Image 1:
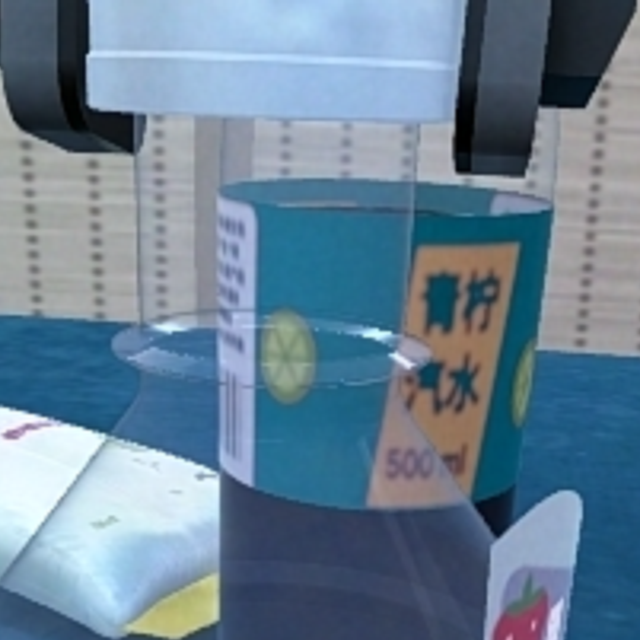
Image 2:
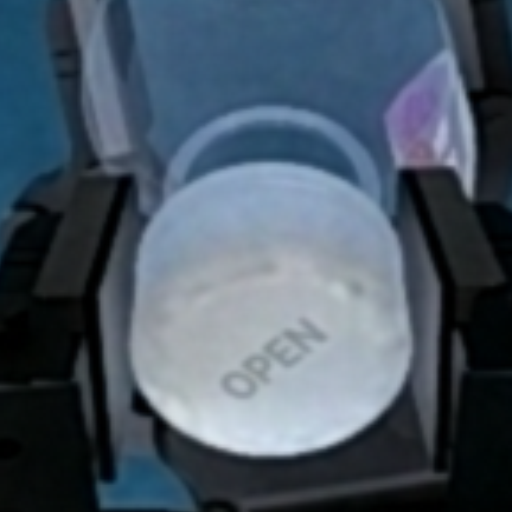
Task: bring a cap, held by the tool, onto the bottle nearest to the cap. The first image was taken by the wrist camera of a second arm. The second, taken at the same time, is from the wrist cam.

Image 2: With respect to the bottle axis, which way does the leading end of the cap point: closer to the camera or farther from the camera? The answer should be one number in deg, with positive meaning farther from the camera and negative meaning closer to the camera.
1

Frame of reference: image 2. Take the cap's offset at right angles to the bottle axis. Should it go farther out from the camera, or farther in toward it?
Farther out from the camera, 2 mm.

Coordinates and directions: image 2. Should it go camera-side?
No.
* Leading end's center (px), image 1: (277, 114)
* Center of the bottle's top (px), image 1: (273, 332)
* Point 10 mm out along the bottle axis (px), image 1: (276, 221)
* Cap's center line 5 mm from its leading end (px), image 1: (278, 52)
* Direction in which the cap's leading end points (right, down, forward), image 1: [-0.03, 0.91, 0.42]
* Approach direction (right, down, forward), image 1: [-0.04, 0.90, 0.43]
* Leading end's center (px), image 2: (269, 274)
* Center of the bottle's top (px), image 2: (272, 206)
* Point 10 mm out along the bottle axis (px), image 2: (273, 248)
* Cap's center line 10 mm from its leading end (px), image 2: (270, 323)
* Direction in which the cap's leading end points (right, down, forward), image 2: [-0.02, -0.43, 0.90]
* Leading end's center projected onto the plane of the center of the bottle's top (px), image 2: (268, 192)
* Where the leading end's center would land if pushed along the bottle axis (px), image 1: (271, 326)
